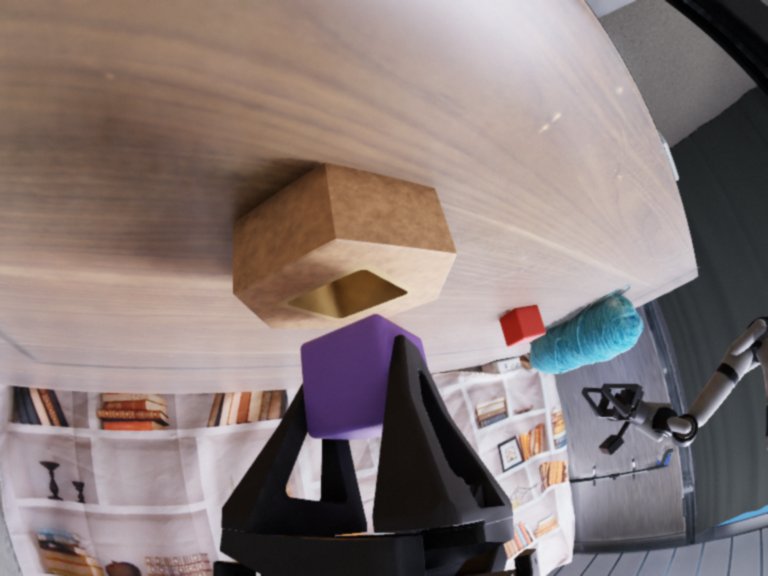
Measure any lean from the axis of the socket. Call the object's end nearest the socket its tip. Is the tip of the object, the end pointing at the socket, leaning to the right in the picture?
Yes
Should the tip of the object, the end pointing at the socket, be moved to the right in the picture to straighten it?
No
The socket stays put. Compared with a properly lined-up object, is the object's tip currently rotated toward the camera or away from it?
The tip is rotated 9° away from the camera.
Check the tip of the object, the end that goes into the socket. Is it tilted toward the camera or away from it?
Away from it
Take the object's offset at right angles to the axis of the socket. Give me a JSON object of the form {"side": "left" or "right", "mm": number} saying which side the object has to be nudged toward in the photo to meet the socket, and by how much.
{"side": "left", "mm": 2}
